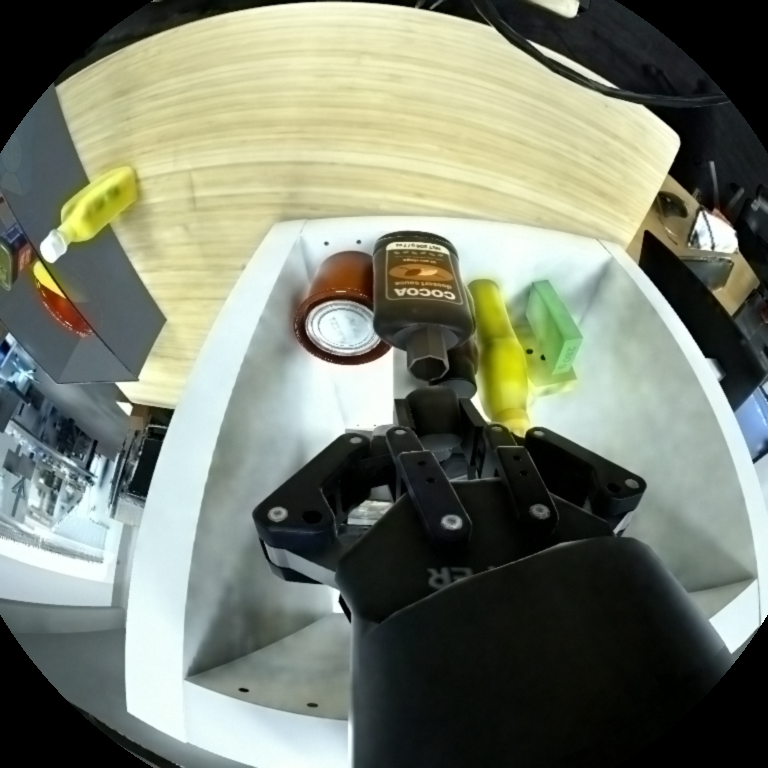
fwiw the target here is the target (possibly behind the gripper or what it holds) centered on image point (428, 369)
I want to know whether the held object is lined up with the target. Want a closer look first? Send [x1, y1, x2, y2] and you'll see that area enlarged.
[360, 330, 510, 480]
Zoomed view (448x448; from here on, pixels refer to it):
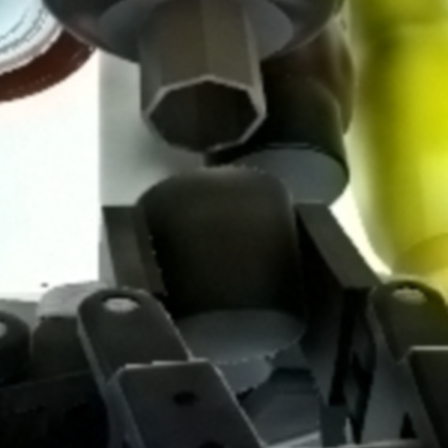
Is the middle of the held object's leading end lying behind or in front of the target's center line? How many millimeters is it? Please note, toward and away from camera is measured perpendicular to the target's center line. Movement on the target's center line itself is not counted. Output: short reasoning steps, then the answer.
Leading end at (212, 206), target at (203, 116)
Gap along the axis ≈ 21.4 mm
Pushed straight on, it lands at (204, 116)
Its miss has a component of 0.1 px away from the viewer
Scale that way ≈ 3.08 px/mm
Offset = 0.1 / 3.08 = 0.0 mm
Answer: 0.0 mm
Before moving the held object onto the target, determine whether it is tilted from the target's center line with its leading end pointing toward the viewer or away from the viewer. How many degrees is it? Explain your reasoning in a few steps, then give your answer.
If it were straight, the held object would be seen about 57° from end-on
It's seen about 62° from end-on
Its rear end leans 62 - 57 = 5° away from the viewer, so its leading end points toward the viewer
Answer: toward, 5°
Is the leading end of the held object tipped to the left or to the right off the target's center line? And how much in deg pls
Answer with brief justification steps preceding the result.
Leading end at (212, 206)
20 mm back along its center line: (221, 305)
If it were straight, that would be at (219, 302)
The difference has a component of 2.3 px to the right
At about 5.65 px/mm, that's 2.3 / 5.65 = 0.4 mm
Its rear end leans asin(0.4 / 20) = 1° that way, so its leading end points to the left
Answer: left, 1°
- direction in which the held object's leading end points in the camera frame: [-0.02, -0.85, 0.52]
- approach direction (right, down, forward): [0.02, -0.81, 0.58]
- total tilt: 5°
